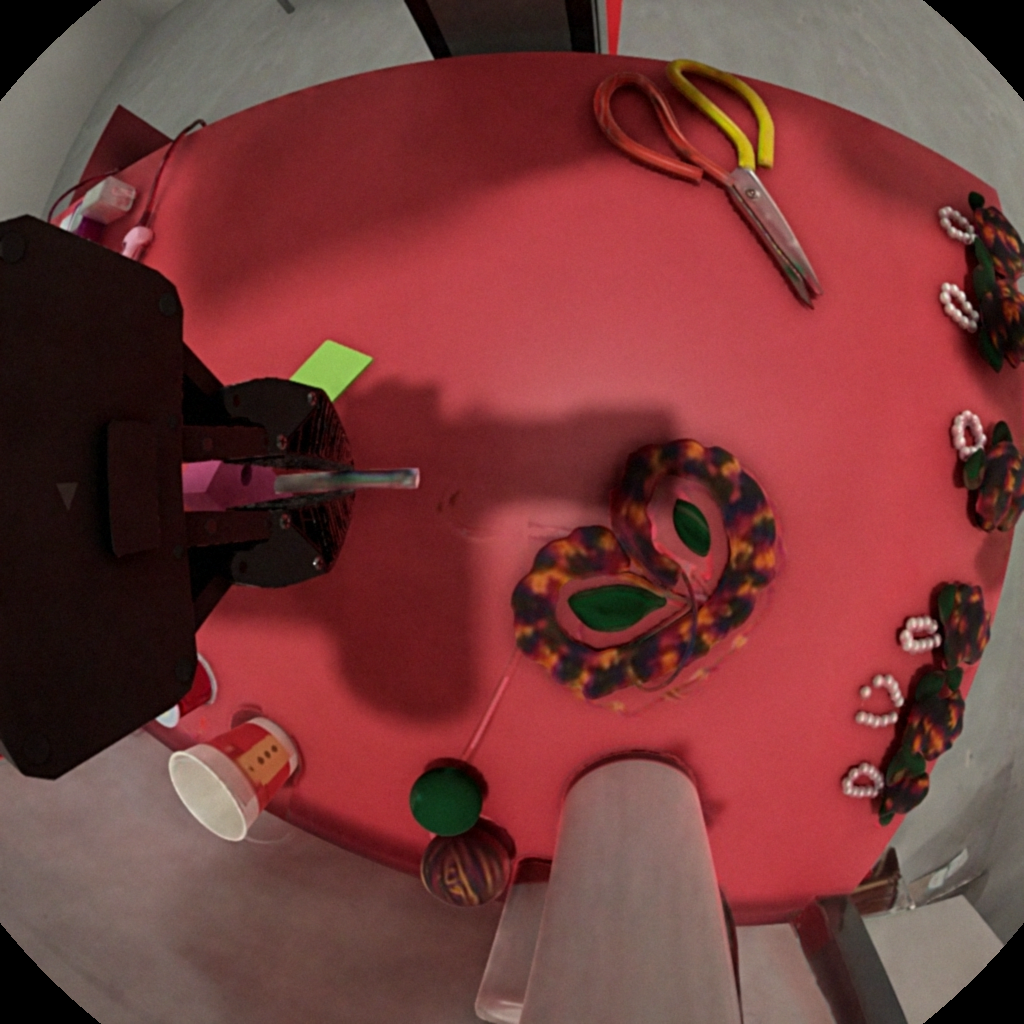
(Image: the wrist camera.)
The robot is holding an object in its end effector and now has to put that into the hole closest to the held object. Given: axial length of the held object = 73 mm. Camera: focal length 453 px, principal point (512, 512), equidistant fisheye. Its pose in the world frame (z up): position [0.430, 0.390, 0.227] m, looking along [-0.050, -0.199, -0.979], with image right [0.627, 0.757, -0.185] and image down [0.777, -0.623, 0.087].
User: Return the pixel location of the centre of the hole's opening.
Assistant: (246, 474)
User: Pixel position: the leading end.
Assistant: (277, 484)
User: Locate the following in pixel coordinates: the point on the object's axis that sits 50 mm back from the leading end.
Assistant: (369, 480)
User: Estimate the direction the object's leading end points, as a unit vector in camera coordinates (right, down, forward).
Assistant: [-0.99, 0.02, 0.10]
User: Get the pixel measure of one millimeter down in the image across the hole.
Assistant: 2.0
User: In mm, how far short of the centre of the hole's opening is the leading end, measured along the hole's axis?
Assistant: 23.1 mm
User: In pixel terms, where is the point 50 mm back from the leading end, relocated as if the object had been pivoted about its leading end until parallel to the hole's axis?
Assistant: (364, 482)
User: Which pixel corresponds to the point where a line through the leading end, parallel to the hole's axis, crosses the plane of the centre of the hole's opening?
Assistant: (244, 485)
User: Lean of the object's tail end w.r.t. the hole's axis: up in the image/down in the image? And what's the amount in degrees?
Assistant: Up, 1°
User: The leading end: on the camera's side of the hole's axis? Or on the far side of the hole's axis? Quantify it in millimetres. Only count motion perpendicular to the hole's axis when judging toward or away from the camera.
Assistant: Camera's side, 1.7 mm
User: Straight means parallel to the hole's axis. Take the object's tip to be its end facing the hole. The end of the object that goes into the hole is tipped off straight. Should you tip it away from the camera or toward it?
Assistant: away
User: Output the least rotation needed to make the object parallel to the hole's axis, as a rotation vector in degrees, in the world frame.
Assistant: [4, -3, -1]
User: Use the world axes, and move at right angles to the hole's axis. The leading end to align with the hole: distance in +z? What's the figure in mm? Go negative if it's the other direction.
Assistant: -1.7
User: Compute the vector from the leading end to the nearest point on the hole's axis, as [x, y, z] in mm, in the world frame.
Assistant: [-4.2, 3.4, -1.7]
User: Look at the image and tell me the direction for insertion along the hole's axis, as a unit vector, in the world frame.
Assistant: [-0.63, -0.77, 0.00]
